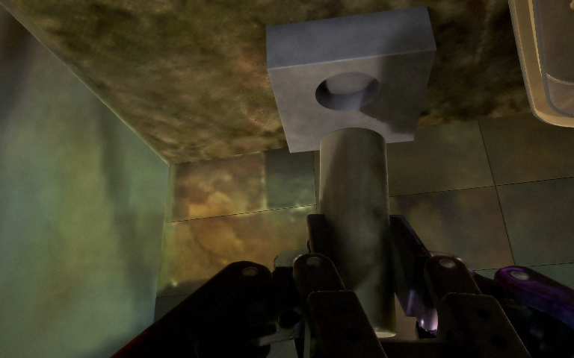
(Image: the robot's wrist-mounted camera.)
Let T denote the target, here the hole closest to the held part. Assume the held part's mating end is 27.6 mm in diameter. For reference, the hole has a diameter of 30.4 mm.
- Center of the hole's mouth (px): [347, 92]
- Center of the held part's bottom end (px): [352, 143]
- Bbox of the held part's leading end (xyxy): [320, 126, 385, 158]
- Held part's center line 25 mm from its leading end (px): [353, 197]
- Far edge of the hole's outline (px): [349, 110]
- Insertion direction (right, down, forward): [-0.04, -0.90, 0.43]
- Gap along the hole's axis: 31.0 mm
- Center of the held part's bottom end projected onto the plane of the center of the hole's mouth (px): [345, 84]
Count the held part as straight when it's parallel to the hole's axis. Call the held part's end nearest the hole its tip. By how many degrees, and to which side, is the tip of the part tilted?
5° to the right
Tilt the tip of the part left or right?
Left
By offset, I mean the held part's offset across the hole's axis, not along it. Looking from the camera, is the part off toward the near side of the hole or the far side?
Near side
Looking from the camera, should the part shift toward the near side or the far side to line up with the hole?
Far side
